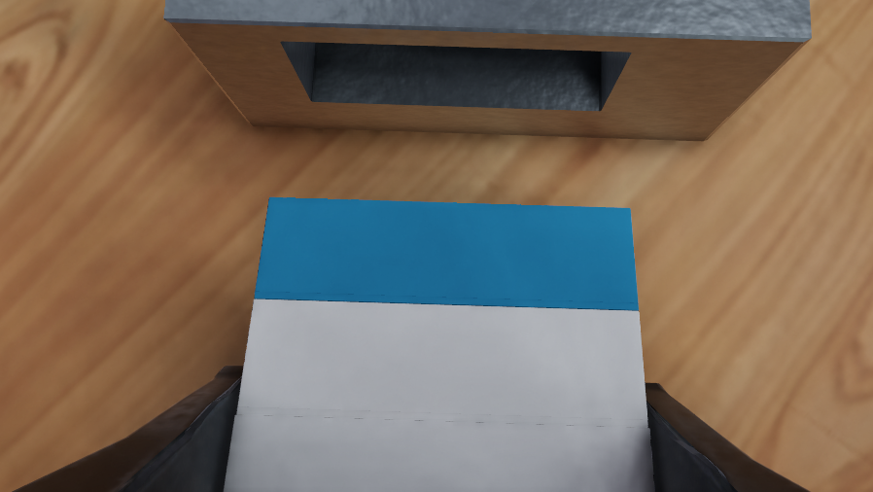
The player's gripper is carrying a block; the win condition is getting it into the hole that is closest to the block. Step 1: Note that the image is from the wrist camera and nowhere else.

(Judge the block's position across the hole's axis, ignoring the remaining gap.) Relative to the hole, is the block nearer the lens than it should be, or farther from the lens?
Nearer
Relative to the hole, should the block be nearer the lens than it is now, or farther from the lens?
Farther
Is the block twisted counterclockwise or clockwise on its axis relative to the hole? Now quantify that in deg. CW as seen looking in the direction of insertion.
0 degrees
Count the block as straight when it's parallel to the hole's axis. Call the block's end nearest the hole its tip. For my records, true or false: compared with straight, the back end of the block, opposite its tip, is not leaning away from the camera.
True
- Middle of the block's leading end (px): [449, 241]
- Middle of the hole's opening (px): [455, 79]
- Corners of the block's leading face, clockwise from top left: [268, 197], [631, 208], [600, 278], [297, 269]
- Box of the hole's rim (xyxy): [279, 41, 631, 111]
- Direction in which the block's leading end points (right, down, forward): [0.03, -0.89, 0.46]
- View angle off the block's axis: 65 degrees
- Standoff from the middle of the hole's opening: 34.6 mm
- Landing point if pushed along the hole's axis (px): [455, 72]
